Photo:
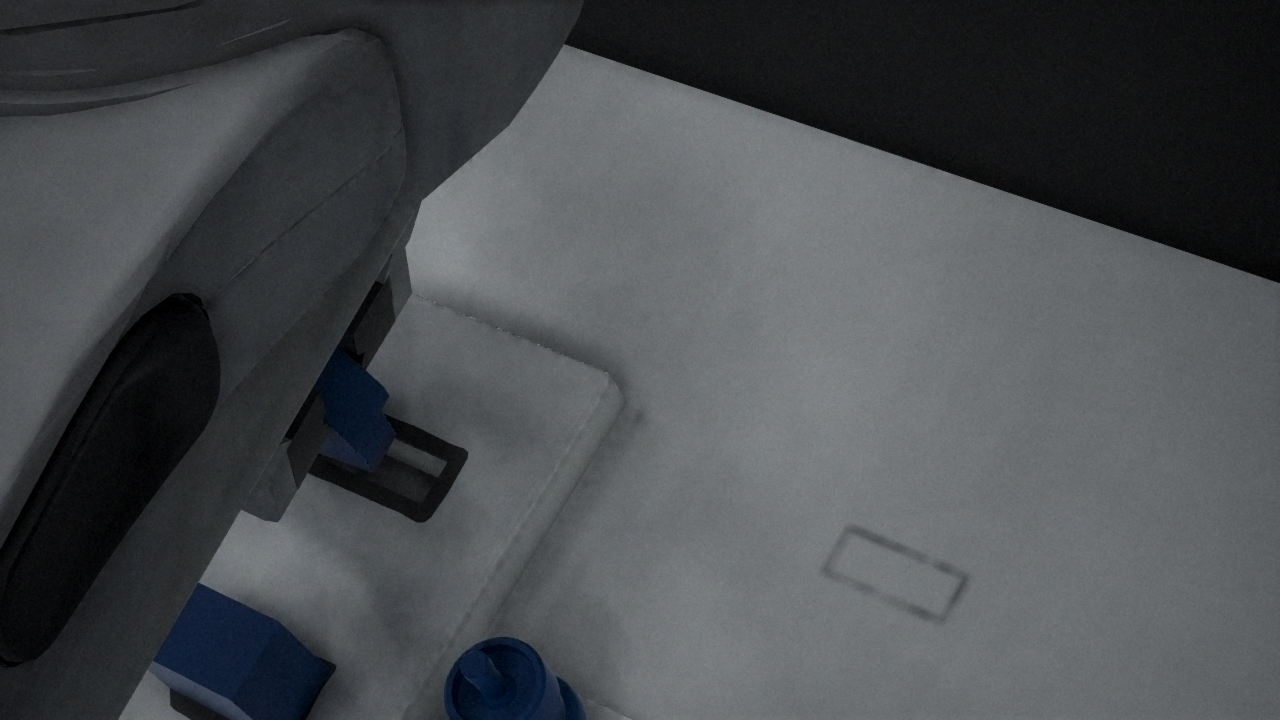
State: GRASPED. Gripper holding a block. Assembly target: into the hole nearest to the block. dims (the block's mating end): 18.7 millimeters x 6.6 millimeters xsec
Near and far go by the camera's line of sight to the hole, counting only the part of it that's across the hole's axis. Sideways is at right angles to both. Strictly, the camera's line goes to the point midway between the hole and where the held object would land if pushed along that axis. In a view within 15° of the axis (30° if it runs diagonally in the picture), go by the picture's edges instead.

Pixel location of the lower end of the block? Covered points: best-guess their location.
[330, 434]
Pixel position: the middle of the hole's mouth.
[382, 458]
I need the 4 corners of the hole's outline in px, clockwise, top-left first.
[344, 413], [449, 460], [421, 504], [315, 456]
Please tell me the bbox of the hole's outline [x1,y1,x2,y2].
[315, 413, 449, 504]
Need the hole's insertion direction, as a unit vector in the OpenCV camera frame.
[0.29, 0.49, 0.82]
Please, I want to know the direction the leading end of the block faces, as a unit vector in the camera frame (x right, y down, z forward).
[0.21, 0.49, 0.85]
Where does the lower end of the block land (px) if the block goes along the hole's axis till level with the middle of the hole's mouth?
[341, 446]
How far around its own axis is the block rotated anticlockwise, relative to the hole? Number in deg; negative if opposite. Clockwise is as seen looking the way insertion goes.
5
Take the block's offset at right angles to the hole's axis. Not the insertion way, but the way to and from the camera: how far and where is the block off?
6.3 mm too far from the camera
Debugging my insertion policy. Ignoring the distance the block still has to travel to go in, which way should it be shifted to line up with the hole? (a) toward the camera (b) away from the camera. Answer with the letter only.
a
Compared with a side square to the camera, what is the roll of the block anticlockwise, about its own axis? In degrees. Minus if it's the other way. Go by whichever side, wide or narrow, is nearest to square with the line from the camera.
31
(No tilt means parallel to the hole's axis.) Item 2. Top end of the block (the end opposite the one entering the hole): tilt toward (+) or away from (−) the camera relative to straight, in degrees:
3°
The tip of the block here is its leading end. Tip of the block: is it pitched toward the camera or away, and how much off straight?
Away, 3°
